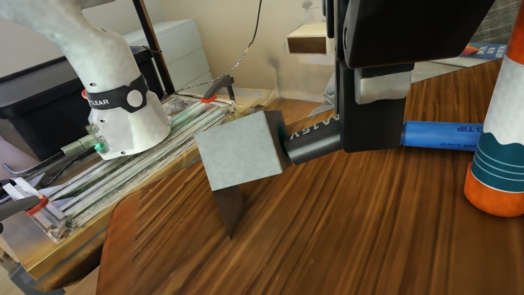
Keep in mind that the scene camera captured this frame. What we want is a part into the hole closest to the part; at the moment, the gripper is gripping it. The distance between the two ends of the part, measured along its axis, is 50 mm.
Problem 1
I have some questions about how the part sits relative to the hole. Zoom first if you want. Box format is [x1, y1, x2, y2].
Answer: [240, 90, 360, 210]
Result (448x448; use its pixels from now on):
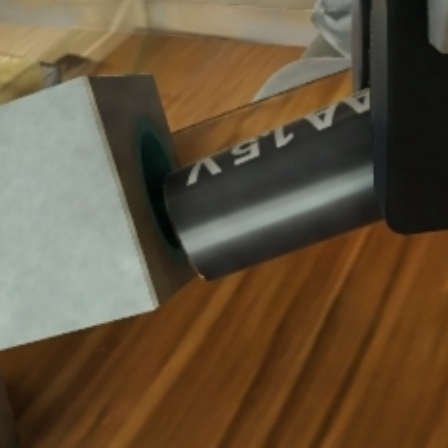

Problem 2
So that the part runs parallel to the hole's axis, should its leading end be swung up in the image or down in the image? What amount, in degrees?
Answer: 5° up

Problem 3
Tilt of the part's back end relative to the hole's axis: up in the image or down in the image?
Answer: up

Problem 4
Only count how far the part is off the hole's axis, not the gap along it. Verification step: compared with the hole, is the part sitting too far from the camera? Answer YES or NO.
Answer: NO

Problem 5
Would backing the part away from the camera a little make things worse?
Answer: No

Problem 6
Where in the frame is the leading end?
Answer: (184, 228)

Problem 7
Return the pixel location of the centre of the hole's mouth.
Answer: (162, 189)

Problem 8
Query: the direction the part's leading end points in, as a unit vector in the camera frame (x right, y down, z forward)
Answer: [-0.87, 0.36, 0.34]

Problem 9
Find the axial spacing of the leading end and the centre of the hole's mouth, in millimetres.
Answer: 2.6

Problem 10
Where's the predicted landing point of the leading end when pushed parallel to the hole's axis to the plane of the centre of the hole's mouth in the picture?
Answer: (165, 233)

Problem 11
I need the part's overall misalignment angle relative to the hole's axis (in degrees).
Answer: 6
